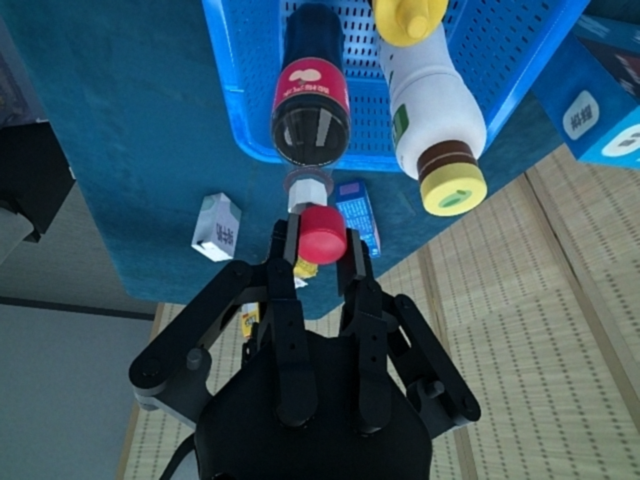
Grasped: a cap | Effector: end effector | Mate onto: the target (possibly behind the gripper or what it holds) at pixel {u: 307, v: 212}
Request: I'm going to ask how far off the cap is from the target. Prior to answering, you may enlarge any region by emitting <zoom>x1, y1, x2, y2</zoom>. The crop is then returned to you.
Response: <zoom>270, 180, 380, 290</zoom>
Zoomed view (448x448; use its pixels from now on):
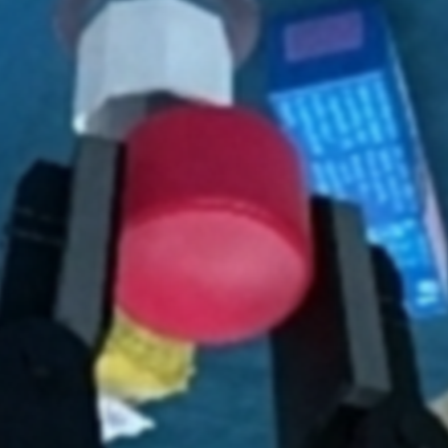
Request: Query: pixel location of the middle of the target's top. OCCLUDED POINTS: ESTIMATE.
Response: (152, 132)
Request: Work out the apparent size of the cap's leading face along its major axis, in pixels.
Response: 199 px
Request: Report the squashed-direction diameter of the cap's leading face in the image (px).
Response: 148 px
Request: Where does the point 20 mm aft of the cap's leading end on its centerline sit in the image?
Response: (206, 277)
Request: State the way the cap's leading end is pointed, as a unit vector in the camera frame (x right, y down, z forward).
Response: [0.00, -0.70, 0.71]
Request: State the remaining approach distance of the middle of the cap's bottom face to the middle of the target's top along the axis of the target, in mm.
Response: 10 mm
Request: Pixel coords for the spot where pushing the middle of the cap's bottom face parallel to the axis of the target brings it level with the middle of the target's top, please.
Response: (206, 130)
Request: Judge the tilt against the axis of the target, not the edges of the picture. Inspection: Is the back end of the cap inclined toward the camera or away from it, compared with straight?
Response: The back end is inclined 14° toward the camera.
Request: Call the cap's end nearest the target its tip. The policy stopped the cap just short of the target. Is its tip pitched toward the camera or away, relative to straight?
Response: Its tip is pitched away from the camera.
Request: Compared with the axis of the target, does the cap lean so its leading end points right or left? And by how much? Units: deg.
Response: 0°
